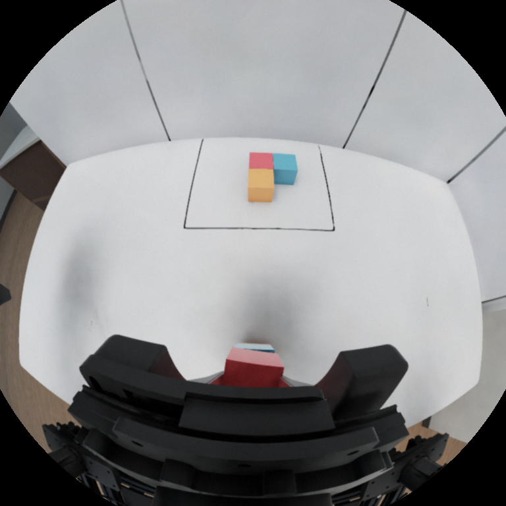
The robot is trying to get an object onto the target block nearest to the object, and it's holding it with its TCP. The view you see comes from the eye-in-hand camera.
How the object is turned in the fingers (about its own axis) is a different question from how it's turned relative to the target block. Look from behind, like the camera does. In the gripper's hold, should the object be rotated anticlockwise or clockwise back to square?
It should be rotated anticlockwise by 7 degrees.
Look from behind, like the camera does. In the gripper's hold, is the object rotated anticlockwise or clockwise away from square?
It's rotated clockwise by 7 degrees.
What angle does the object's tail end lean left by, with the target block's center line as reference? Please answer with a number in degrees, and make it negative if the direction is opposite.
+1
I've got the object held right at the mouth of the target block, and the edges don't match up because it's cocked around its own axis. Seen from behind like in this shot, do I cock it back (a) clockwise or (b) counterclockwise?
b
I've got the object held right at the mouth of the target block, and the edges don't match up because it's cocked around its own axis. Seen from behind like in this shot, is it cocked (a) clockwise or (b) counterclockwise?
a
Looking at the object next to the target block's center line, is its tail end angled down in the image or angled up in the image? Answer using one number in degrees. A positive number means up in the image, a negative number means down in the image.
-5
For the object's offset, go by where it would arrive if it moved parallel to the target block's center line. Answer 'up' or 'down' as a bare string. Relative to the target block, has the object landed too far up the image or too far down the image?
up
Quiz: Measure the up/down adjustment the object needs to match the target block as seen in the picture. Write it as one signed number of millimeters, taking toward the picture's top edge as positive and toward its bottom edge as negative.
-2.1 mm
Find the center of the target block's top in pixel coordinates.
(253, 368)
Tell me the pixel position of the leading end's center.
(251, 371)
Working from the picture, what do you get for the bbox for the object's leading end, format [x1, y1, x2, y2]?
[225, 346, 277, 393]
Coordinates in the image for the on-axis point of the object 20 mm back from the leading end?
(250, 379)
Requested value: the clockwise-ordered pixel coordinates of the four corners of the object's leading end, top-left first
(231, 346), (277, 353), (269, 393), (225, 386)
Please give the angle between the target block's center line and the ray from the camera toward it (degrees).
14
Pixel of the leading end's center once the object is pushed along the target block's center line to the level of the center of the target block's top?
(250, 366)
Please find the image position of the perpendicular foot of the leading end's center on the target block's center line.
(253, 373)
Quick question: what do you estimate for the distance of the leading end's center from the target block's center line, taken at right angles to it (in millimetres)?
2.9
